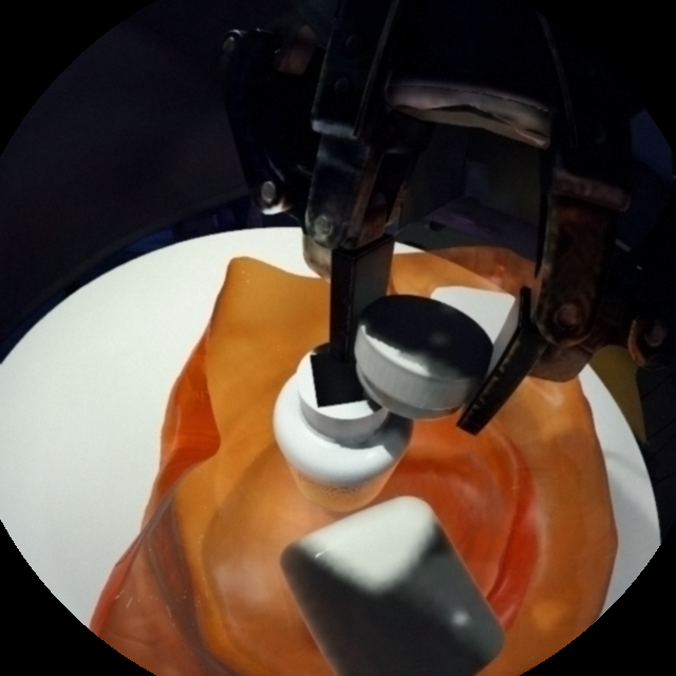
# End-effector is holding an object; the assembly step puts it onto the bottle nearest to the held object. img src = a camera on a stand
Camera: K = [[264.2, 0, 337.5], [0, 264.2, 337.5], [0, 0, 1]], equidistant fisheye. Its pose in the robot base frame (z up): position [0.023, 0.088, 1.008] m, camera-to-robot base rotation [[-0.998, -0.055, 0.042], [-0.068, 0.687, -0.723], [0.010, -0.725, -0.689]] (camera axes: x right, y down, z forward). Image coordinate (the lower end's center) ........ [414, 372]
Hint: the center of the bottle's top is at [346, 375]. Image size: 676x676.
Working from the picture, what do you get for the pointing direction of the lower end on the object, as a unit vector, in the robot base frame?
[0.08, 0.13, -0.99]

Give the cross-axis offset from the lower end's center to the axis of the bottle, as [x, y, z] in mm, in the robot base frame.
[20.8, -1.2, 0.0]

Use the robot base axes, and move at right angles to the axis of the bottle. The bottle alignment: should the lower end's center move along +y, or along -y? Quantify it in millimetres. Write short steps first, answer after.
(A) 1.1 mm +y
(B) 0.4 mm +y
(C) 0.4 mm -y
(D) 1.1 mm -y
Move right ≈ -20.7 mm, along [-0.98, 0.19, 0.00]
Move to the far side ≈ -2.9 mm, along [-0.19, -0.98, 0.00]
y: -20.7 × 0.19 + -2.9 × -0.98 = -1.1 mm
Final answer: D

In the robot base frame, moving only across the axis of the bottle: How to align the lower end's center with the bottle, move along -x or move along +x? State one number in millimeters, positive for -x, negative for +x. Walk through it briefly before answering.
Move right ≈ -20.7 mm, along [-0.98, 0.19, 0.00]
Move to the far side ≈ -2.9 mm, along [-0.19, -0.98, 0.00]
x: -20.7 × -0.98 + -2.9 × -0.19 = 20.8 mm
Final answer: -20.8

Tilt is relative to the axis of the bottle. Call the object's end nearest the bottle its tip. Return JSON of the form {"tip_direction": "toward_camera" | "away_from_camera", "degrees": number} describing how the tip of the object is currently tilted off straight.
{"tip_direction": "toward_camera", "degrees": 8}

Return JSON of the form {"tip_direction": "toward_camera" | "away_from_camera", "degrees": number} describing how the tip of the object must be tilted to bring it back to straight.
{"tip_direction": "away_from_camera", "degrees": 8}

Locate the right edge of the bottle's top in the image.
[396, 385]

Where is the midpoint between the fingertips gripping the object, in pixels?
[413, 377]

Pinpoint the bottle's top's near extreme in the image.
[332, 418]

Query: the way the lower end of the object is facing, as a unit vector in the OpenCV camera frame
[-0.10, 0.80, 0.59]

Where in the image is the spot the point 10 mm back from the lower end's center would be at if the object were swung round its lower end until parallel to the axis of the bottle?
[421, 350]

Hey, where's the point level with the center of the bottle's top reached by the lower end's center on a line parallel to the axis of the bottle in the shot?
[411, 380]
